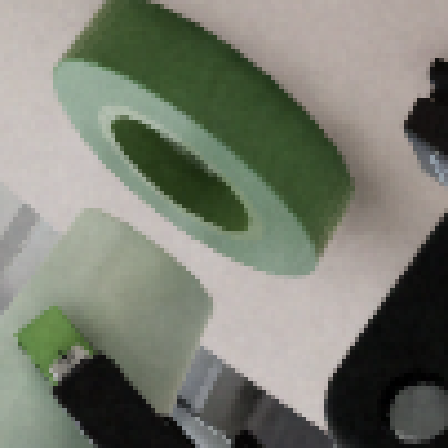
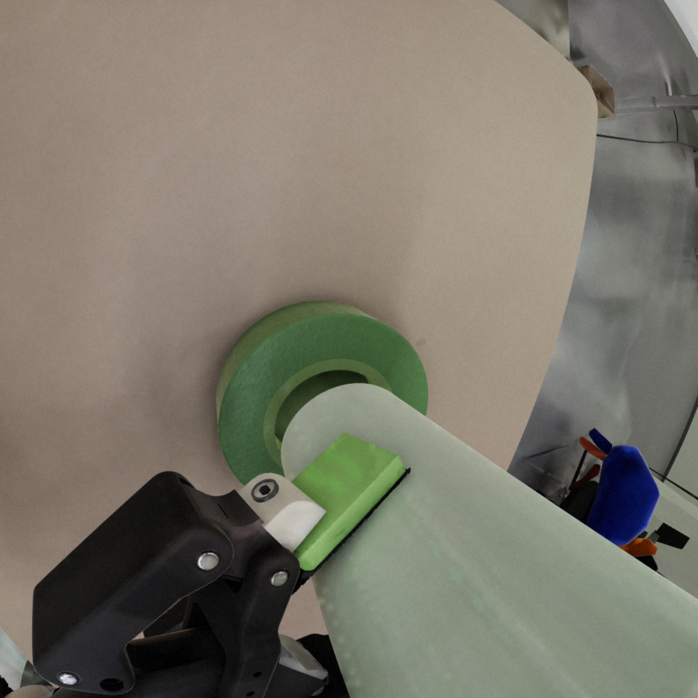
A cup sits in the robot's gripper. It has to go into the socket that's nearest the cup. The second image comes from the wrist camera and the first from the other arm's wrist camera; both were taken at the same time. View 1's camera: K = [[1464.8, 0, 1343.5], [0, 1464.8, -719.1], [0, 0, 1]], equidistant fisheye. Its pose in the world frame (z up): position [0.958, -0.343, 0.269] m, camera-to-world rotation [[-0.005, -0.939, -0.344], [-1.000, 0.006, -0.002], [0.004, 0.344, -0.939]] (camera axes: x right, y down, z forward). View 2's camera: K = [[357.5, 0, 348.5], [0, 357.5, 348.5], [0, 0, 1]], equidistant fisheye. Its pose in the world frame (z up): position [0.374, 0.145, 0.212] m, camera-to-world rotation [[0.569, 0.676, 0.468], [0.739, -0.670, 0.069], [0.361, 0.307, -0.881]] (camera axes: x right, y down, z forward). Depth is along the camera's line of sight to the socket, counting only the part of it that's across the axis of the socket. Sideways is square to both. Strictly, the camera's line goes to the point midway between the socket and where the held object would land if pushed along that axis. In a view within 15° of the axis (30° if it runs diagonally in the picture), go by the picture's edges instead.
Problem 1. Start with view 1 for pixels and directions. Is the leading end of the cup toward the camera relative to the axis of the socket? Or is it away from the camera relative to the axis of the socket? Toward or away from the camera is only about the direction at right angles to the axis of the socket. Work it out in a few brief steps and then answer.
View 1: leading end at (148, 259), socket at (179, 176)
View 2: leading end at (346, 443), socket at (332, 424)
Let g be the gap along the axis, d the offset away from view 1's camera, and s the offset to the right in view 1
s ≈ 7.0 mm
In view 1 it looks 39.7 mm out along the axis: 0.94 g + 0.33 d = 39.7
In view 2 it looks 11.6 mm out along the axis: 0.58 g - 0.67 d - 0.46 s = 11.6
Solving: g = 38.3 mm, d = 11.1 mm
=> Away
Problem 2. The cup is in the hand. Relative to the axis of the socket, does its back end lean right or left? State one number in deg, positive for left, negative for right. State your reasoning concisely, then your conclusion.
Leading end at (148, 259)
30 mm back along its center line: (116, 313)
If it were straight, that would be at (115, 313)
The difference has a component of 0.8 px right
At about 2.6 px/mm, that's 0.8 / 2.6 = 0.3 mm
Its back end leans asin(0.3 / 30) = 1° that way, so its leading end points left
=> -1
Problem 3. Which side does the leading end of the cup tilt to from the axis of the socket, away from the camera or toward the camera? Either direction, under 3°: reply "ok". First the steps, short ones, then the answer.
If it were straight, the cup would be seen about 74° from end-on
It's seen about 75° from end-on
Its back end leans 75 - 74 = 1° away from the camera, so its leading end points toward the camera
=> ok
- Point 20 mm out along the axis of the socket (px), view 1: (157, 210)
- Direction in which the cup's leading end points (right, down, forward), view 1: [0.00, -0.36, 0.93]
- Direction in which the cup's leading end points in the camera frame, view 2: [-0.35, -0.30, 0.89]
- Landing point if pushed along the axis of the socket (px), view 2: (323, 408)
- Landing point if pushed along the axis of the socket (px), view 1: (188, 193)
